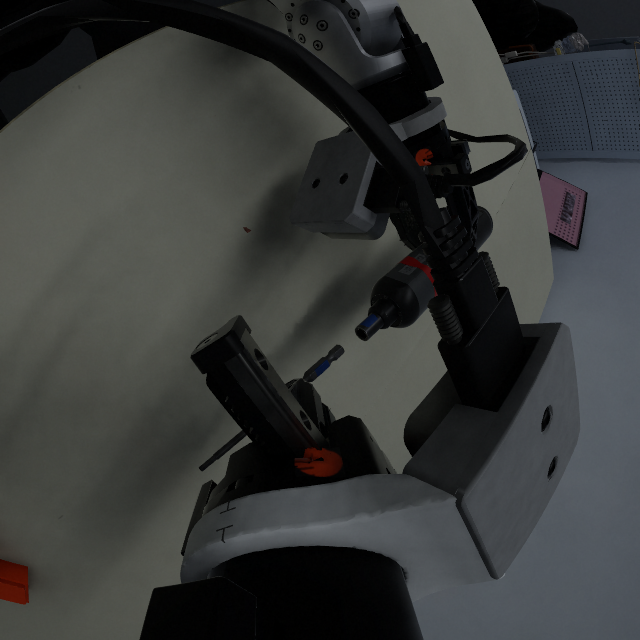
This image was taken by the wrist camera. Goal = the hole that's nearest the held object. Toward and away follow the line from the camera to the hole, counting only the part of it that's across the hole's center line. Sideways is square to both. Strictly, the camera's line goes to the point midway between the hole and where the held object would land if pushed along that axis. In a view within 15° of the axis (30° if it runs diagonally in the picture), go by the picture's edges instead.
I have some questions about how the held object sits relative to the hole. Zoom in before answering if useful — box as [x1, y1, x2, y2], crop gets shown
[280, 310, 380, 410]
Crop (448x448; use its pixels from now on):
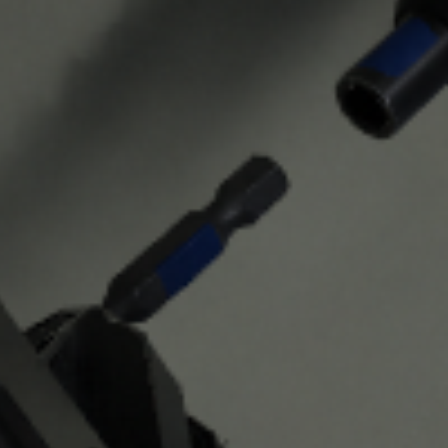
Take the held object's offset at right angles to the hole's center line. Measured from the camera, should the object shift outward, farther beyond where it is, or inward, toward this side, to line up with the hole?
Inward
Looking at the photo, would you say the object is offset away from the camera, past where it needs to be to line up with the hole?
Yes
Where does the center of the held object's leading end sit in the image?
(273, 172)
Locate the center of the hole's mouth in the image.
(364, 108)
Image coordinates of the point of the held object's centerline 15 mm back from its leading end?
(191, 245)
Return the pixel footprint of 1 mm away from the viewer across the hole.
4.1
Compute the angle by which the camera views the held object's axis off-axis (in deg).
64°
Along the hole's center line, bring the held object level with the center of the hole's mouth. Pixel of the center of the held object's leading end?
(341, 110)
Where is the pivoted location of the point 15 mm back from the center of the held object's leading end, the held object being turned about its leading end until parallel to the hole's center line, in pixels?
(192, 245)
